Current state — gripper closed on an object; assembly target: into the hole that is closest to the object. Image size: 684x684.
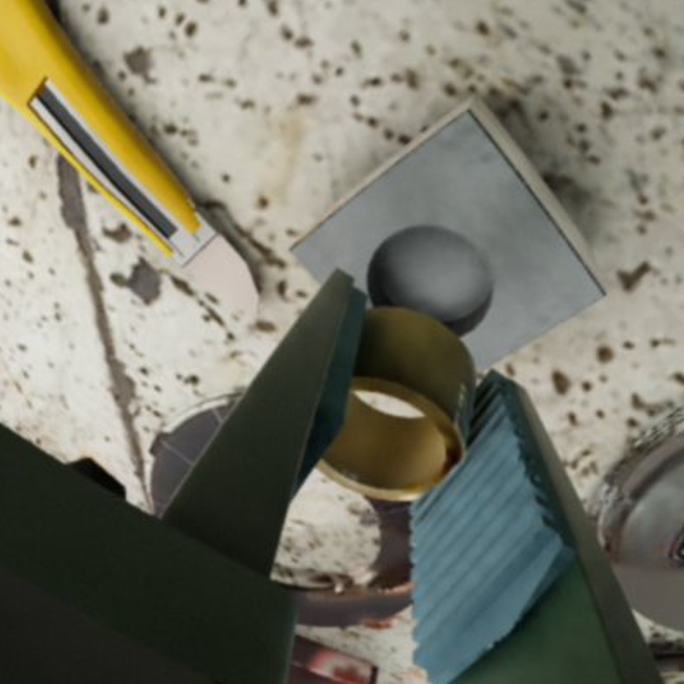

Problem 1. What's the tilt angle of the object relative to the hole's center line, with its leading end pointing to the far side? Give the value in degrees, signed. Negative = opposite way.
-10
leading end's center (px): (399, 371)
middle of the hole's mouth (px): (429, 285)
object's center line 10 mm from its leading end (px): (386, 412)
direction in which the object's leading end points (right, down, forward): [0.17, -0.68, 0.71]
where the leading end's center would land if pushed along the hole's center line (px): (426, 286)
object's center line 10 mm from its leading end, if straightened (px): (389, 404)
